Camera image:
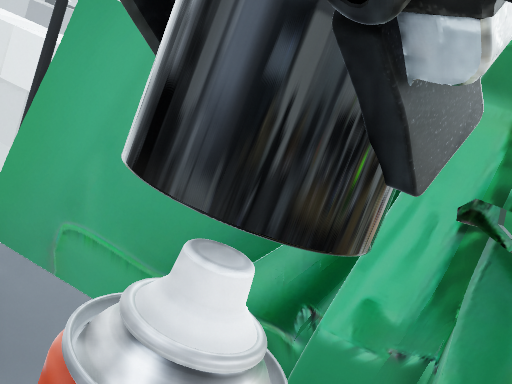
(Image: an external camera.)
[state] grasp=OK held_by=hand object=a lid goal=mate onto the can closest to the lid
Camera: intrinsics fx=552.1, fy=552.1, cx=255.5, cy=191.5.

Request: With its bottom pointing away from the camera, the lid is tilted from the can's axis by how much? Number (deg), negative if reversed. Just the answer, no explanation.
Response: -1
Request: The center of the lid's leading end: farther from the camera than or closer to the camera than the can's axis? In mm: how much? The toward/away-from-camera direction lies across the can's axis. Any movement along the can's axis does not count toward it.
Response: Farther, 3 mm
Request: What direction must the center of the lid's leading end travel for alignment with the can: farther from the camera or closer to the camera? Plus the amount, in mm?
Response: Closer, 3 mm
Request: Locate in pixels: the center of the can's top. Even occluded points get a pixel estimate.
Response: [221, 254]
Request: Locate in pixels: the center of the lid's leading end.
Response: [248, 196]
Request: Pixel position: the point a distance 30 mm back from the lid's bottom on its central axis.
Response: [302, 56]
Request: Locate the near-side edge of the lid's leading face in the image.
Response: [236, 229]
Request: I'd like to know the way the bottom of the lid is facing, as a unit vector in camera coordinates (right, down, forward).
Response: [-0.35, 0.92, 0.19]
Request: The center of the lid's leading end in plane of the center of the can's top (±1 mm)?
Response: No
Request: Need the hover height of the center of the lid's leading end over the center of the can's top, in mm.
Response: 13 mm
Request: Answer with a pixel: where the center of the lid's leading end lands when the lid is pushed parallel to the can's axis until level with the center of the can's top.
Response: [227, 251]
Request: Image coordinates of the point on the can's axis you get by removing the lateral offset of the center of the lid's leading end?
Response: [243, 198]
